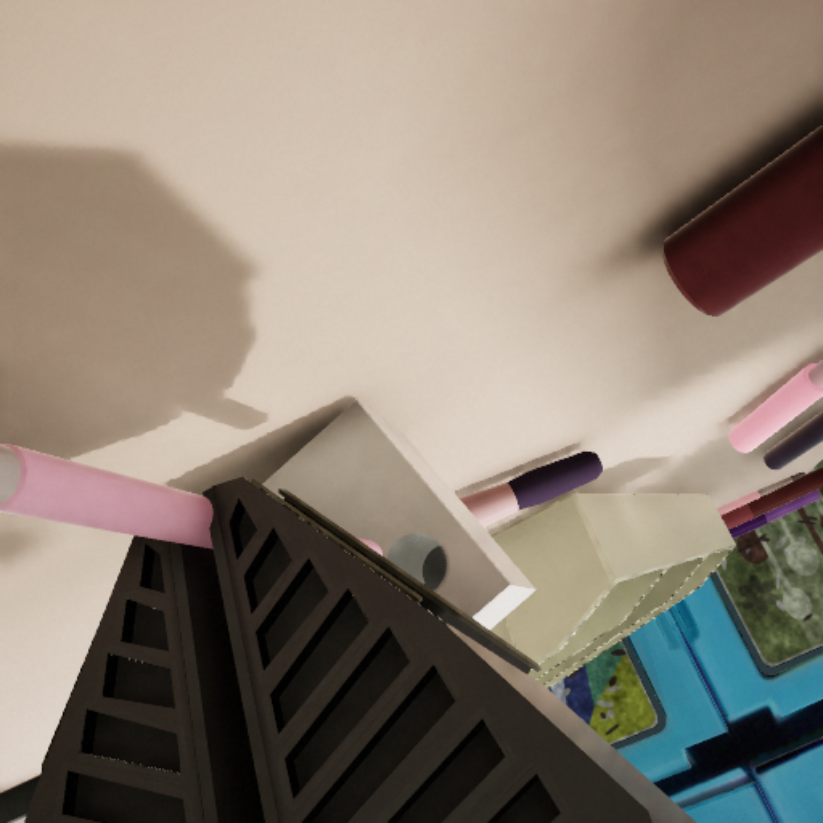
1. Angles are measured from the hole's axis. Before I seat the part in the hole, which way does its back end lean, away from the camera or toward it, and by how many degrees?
Away from the camera, by 5.9 degrees.

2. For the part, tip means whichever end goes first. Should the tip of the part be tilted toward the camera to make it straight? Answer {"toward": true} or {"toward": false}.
{"toward": false}

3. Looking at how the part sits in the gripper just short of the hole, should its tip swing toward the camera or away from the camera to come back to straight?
Its tip should swing 5.9° away from the camera.

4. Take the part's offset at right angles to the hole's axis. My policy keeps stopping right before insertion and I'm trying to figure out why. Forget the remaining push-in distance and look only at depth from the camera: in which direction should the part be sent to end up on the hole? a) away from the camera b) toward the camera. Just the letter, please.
b
